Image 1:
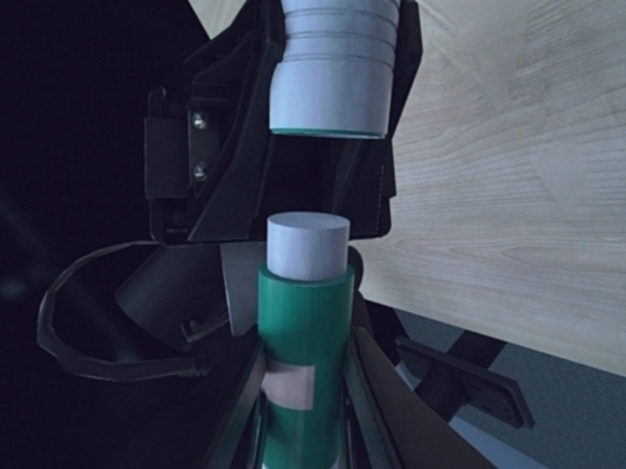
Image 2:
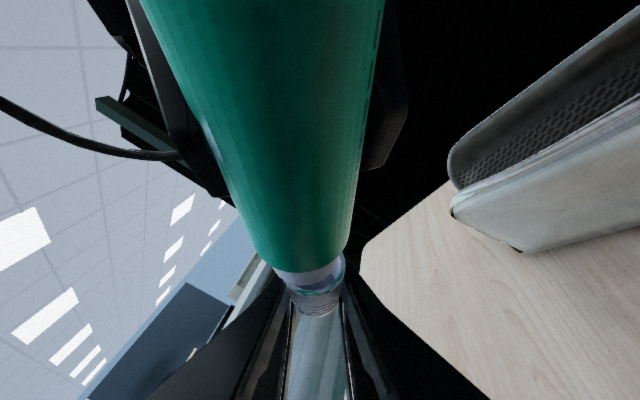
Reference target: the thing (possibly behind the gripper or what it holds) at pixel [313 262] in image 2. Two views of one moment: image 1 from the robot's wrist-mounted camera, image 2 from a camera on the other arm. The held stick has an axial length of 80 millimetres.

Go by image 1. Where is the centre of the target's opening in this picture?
[327, 135]
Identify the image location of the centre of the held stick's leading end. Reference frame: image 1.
[309, 219]
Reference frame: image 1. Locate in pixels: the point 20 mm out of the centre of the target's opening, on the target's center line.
[322, 225]
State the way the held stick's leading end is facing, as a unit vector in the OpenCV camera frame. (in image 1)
[0.05, -0.97, -0.24]
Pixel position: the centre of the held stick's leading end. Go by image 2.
[304, 251]
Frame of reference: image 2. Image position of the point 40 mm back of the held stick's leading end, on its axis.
[287, 123]
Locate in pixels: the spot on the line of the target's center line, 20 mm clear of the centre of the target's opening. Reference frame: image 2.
[310, 232]
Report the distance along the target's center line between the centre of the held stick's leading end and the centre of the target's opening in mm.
19.9 mm
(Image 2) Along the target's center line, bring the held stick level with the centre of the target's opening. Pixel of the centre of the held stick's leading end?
[308, 278]
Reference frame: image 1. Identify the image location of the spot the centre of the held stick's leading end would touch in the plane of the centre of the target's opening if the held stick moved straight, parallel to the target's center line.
[312, 135]
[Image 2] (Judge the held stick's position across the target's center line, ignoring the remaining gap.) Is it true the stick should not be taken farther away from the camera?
No
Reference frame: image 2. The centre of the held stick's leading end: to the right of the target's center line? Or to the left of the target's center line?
left
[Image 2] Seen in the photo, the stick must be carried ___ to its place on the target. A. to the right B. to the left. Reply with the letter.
A
